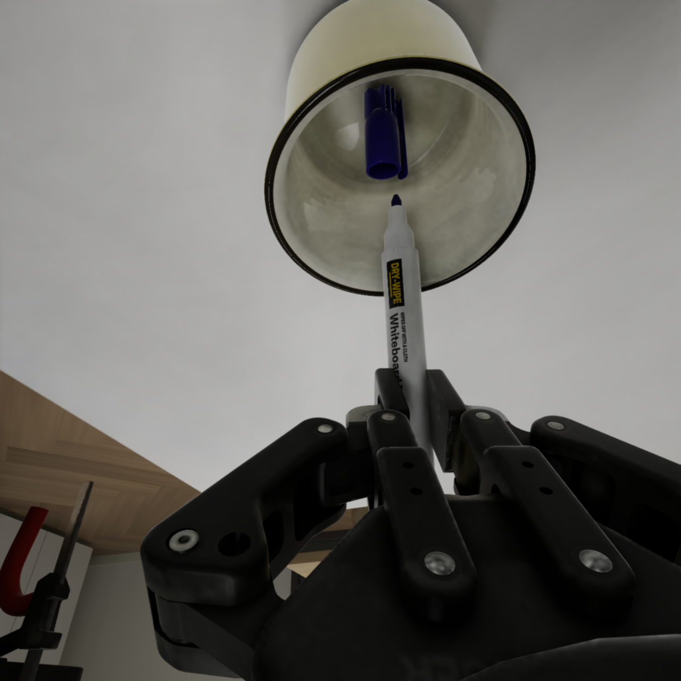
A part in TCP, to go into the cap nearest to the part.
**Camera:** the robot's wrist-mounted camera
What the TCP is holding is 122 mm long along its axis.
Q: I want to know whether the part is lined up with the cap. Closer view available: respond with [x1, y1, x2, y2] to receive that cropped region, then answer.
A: [310, 120, 460, 270]
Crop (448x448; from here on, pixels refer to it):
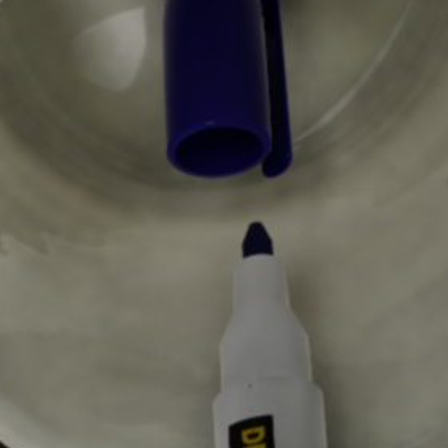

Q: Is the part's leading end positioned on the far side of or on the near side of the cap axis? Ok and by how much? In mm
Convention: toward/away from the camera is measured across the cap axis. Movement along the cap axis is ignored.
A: 2.5 mm to the near side

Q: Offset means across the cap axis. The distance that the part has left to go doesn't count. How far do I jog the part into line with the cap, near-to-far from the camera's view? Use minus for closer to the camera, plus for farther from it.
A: +2.5 mm

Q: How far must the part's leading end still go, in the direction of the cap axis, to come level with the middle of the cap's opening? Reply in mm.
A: 13.1 mm

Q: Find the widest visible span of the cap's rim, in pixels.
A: 89

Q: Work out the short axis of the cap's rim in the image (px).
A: 47

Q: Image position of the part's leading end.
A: (255, 222)

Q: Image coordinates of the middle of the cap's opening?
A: (218, 151)

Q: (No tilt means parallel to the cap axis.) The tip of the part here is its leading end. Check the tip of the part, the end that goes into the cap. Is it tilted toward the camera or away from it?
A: Away from it

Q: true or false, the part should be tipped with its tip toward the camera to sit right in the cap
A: true

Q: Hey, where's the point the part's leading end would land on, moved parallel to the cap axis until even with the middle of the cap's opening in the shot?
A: (251, 139)

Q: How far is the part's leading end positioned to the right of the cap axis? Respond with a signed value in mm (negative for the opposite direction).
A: 4.8

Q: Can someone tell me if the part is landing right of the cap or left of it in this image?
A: It's landing right of it.

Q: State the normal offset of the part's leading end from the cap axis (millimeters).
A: 5.4
